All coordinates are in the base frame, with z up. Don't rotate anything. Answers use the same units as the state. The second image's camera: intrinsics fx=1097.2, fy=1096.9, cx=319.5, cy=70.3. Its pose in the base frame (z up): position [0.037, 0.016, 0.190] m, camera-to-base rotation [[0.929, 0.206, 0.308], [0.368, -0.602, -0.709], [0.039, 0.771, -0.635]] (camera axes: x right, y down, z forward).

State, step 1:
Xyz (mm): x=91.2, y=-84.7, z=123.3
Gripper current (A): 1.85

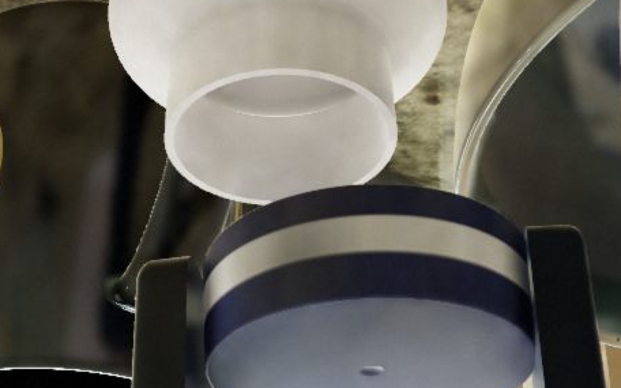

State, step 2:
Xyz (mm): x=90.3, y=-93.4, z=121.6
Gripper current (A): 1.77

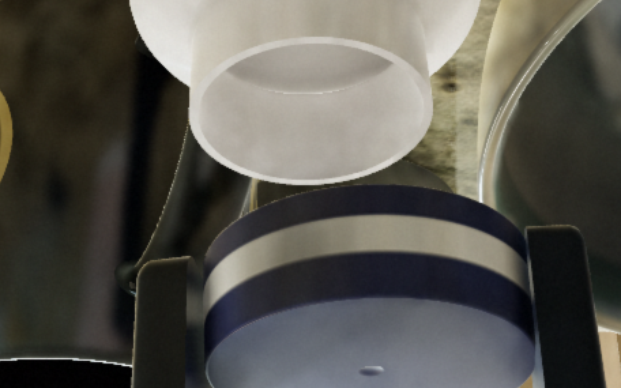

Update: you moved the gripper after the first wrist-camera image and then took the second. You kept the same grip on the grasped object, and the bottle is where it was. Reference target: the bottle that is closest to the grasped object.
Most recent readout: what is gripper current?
1.77 A

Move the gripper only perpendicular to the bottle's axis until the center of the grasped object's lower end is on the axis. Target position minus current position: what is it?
x=-8.2, y=4.2, z=0.0

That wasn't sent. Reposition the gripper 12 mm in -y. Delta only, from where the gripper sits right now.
x=0.0, y=-12.0, z=0.0

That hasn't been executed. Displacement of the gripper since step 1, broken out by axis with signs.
x=-0.9, y=-8.7, z=-1.7
